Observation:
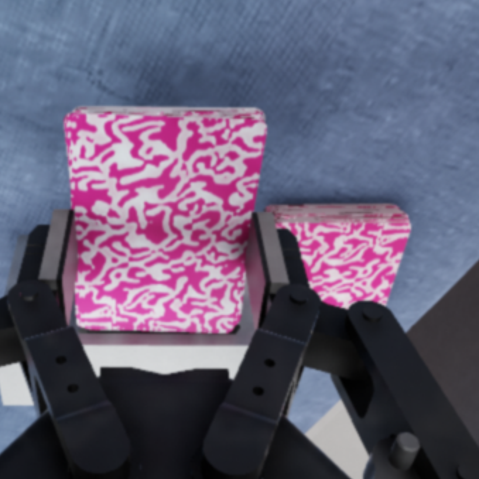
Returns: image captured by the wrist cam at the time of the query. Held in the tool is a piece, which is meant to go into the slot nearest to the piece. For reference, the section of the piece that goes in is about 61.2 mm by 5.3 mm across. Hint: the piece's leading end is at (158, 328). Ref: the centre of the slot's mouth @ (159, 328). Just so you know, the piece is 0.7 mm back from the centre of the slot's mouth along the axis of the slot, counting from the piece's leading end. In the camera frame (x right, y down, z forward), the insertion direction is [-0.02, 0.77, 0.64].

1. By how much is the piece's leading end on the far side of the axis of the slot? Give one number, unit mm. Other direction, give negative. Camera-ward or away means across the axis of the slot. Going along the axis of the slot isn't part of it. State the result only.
-0.5

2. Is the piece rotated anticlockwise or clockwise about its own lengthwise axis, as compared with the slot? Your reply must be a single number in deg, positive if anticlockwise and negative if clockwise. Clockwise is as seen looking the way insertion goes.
-1.1
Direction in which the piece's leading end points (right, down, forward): [-0.01, 0.76, 0.65]
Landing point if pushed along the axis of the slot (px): (158, 329)
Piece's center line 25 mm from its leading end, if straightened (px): (160, 277)
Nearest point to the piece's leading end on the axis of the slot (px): (159, 327)
